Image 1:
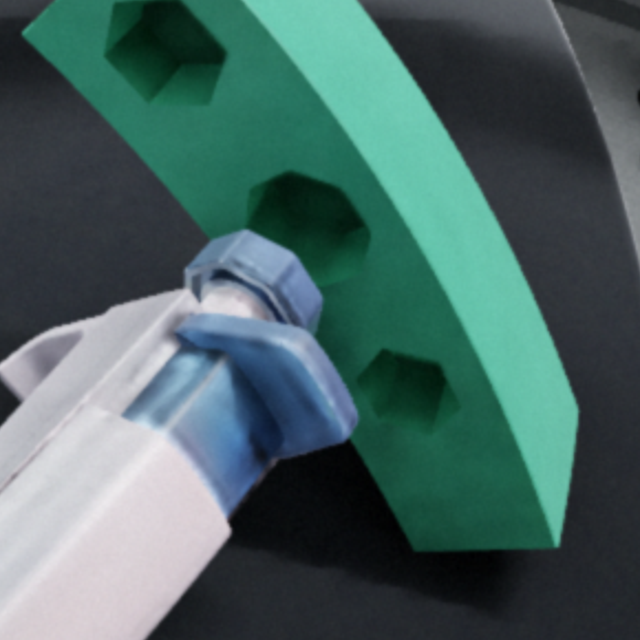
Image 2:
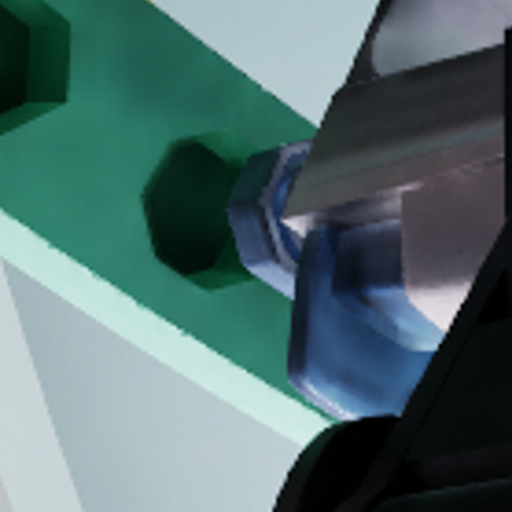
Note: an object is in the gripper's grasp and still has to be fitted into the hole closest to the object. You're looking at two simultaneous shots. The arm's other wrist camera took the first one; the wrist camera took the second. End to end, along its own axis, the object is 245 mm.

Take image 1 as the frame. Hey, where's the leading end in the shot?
x=266, y=284

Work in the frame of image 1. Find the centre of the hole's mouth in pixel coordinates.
x=306, y=230

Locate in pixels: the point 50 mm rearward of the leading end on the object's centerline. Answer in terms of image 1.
x=33, y=561

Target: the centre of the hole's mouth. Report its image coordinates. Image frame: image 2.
x=217, y=210

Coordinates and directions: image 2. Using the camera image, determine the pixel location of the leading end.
x=290, y=220

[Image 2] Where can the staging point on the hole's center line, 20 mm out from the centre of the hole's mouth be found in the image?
x=293, y=217

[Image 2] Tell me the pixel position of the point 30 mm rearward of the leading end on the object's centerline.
x=462, y=188

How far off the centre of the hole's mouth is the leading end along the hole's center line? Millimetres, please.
16 mm

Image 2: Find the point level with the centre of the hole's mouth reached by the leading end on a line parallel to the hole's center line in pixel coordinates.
x=231, y=214

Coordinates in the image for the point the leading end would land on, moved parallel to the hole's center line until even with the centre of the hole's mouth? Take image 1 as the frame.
x=296, y=221

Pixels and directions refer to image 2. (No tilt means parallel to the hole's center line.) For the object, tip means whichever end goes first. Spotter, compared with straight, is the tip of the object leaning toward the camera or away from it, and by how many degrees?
Toward the camera, 8°

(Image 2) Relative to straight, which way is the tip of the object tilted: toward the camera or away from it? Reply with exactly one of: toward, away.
toward

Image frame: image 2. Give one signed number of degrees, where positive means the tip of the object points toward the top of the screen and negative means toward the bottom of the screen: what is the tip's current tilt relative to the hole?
-9

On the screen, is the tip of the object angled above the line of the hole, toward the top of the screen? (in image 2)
No

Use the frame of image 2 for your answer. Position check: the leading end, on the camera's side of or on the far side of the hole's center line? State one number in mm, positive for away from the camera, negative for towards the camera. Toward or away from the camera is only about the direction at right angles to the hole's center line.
+2

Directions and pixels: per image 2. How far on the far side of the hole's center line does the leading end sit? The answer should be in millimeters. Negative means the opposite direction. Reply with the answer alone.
+2
